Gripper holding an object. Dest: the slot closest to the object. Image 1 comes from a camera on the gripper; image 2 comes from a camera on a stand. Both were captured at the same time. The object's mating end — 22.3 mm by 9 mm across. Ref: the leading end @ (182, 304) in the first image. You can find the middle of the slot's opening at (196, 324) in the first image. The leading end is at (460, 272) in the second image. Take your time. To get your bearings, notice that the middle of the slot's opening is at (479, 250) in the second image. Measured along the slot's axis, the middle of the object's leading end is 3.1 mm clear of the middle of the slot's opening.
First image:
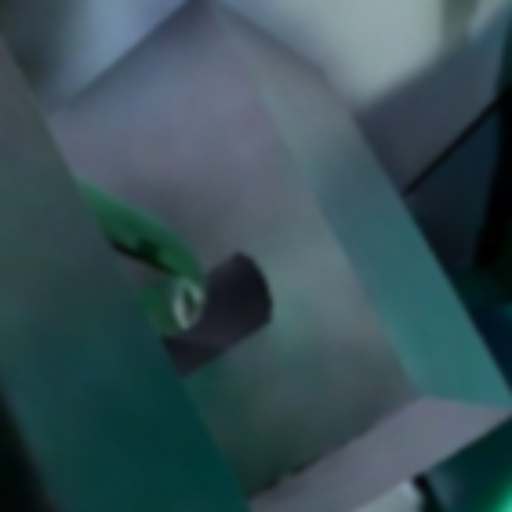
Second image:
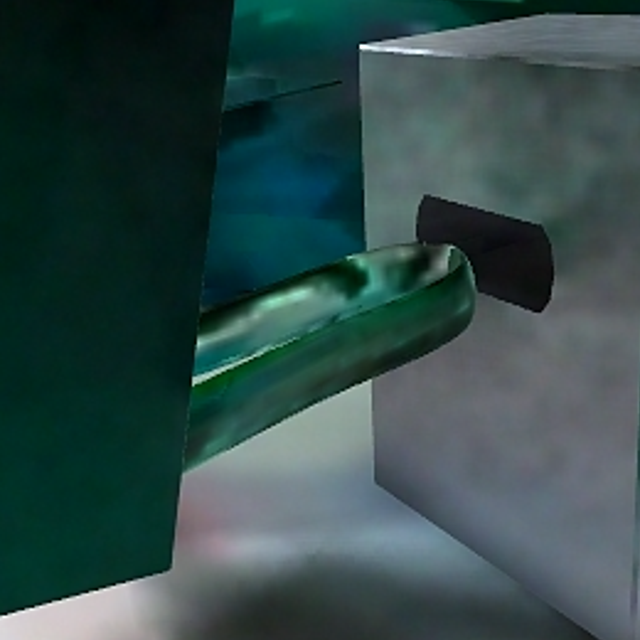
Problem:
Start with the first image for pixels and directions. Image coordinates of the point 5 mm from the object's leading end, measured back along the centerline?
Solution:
(162, 296)

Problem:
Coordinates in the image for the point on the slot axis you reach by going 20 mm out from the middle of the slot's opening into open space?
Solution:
(115, 303)

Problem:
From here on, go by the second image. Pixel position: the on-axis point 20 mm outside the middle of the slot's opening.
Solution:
(371, 284)

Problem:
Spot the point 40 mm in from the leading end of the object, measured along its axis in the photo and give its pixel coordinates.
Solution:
(225, 368)

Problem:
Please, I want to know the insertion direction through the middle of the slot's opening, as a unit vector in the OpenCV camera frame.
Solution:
[0.88, -0.20, 0.43]

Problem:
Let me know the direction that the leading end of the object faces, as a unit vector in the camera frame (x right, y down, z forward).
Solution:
[0.88, -0.27, 0.39]

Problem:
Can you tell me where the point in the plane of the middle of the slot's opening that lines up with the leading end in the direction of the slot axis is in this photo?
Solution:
(475, 267)

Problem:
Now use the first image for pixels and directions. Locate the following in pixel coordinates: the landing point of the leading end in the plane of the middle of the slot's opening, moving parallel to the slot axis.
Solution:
(193, 307)

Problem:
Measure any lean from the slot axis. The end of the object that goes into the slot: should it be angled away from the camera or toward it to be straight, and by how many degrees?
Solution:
Away from the camera, 3°

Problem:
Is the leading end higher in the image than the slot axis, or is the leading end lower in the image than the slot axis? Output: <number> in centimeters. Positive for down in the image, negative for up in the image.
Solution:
-0.24

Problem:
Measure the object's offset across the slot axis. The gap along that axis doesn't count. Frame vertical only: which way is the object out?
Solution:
Toward the top

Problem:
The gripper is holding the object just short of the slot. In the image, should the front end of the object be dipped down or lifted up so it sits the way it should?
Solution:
up

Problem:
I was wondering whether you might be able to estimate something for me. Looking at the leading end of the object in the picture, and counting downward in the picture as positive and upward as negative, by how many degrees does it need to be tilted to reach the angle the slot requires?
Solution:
-4°

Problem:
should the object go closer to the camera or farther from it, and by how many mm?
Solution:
closer to the camera, 1.5 mm

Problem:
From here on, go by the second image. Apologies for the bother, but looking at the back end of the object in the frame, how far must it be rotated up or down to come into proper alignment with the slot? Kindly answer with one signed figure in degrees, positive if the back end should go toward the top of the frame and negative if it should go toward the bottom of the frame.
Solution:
+4°

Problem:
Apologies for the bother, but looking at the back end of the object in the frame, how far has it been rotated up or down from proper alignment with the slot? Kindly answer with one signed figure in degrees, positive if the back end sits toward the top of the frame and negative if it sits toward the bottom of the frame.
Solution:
-4°
